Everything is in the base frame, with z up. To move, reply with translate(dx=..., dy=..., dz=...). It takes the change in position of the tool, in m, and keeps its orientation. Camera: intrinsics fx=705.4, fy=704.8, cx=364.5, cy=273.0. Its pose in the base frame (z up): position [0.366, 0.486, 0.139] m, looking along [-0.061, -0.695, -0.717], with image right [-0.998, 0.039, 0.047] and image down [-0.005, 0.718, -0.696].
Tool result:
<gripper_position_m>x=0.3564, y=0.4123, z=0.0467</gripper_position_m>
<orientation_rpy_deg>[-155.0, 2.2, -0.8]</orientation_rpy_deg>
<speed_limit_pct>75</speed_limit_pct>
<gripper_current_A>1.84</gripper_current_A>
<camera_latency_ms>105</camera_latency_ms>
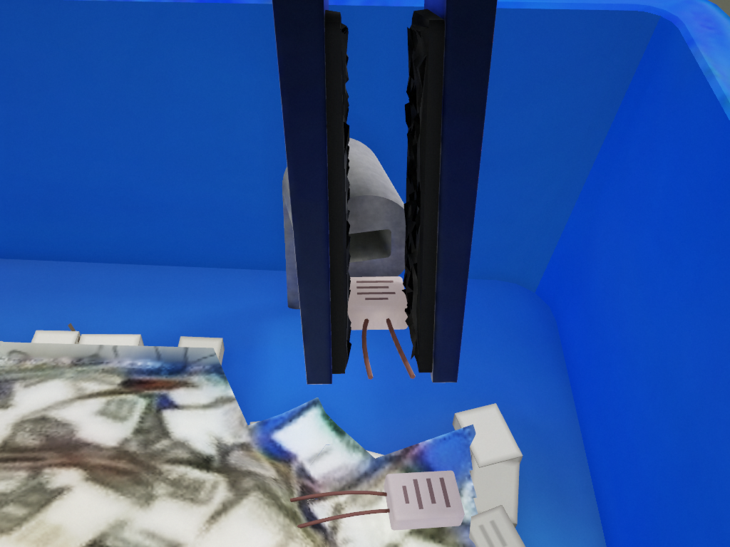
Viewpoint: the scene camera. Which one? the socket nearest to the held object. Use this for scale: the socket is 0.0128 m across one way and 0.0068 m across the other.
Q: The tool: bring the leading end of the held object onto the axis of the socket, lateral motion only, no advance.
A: translate(dx=0.0000, dy=-0.0004, dz=0.0016)

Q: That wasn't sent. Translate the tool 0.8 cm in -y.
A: translate(dx=0.0000, dy=-0.0080, dz=0.0000)
